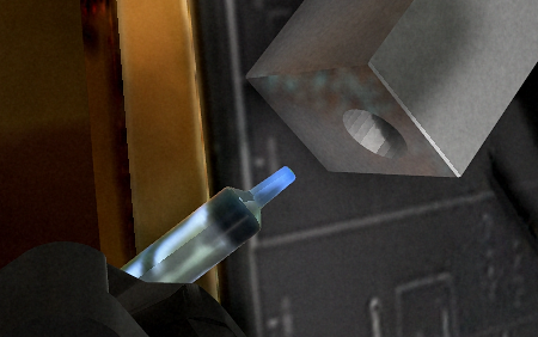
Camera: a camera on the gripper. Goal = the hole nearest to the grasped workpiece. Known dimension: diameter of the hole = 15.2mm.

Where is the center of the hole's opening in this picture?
(374, 134)

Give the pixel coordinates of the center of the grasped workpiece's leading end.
(291, 171)

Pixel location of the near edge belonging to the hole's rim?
(385, 120)

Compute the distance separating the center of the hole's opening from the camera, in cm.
18.9 cm

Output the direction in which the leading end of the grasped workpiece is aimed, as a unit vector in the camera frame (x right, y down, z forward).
[0.79, -0.61, -0.01]

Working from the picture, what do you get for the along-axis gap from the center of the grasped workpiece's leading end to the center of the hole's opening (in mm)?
18 mm

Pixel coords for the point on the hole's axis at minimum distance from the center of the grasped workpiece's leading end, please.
(328, 199)

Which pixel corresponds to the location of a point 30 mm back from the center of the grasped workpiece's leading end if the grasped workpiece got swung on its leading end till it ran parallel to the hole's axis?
(206, 287)

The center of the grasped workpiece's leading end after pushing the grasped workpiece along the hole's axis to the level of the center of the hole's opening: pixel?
(338, 107)

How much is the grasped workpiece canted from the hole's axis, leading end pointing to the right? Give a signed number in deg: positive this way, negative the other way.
17

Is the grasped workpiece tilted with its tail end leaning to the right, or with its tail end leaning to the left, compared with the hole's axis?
Left

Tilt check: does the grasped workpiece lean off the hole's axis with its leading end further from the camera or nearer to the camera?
Nearer

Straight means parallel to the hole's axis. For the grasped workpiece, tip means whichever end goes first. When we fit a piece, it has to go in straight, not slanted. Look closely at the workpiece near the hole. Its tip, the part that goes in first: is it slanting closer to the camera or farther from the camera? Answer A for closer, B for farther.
A
